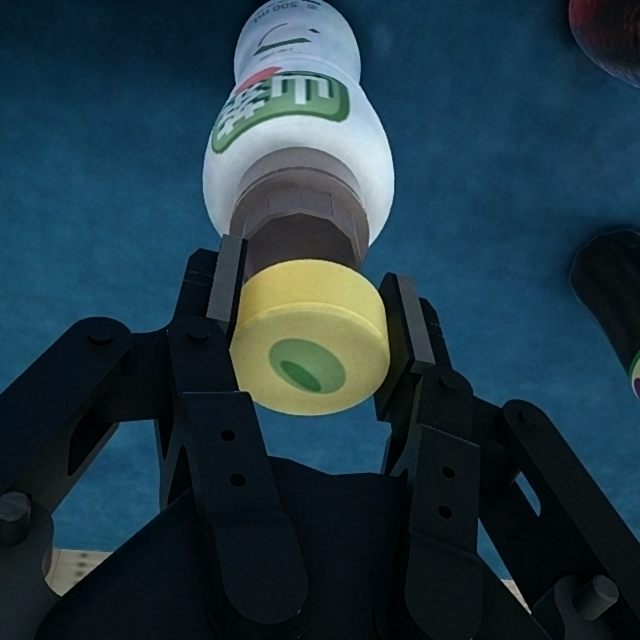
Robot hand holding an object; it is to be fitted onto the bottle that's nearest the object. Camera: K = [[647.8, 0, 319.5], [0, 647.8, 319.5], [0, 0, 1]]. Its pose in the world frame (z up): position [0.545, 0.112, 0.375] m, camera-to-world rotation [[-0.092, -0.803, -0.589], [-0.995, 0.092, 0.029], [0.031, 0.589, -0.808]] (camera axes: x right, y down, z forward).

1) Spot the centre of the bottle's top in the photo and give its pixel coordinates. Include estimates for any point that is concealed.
[299, 264]

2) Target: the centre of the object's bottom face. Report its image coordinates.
[308, 316]

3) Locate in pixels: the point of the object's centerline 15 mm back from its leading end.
[308, 358]

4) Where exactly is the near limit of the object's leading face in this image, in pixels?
[307, 256]

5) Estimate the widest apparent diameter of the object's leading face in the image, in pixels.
152 px

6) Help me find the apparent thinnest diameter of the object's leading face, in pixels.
110 px

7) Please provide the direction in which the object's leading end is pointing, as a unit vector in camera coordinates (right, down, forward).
[0.00, -0.69, 0.72]

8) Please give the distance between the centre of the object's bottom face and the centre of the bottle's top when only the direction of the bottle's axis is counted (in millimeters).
16.7 mm

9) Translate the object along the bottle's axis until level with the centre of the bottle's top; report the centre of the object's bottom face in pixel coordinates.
[307, 282]

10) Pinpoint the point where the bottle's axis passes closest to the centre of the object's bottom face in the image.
[299, 297]

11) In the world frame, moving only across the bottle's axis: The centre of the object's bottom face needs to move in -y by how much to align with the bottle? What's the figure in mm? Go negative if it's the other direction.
-1.7

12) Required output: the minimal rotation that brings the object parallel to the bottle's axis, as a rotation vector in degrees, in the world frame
[2, 8, 0]

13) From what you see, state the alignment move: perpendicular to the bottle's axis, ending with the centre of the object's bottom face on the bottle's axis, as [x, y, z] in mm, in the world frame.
[6.2, 1.7, 0.0]

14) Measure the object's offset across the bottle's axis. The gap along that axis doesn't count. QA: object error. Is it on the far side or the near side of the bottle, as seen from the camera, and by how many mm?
Far side, 6.1 mm

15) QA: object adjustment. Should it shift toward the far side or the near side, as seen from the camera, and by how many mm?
Near side, 6.1 mm

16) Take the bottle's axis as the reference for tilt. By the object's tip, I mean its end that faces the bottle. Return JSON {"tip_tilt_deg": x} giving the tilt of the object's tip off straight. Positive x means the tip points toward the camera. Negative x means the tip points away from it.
{"tip_tilt_deg": 7.8}

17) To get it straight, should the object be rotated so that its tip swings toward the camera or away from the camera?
Away from the camera

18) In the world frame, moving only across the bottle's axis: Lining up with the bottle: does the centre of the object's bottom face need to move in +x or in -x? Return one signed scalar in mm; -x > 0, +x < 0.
-6.2
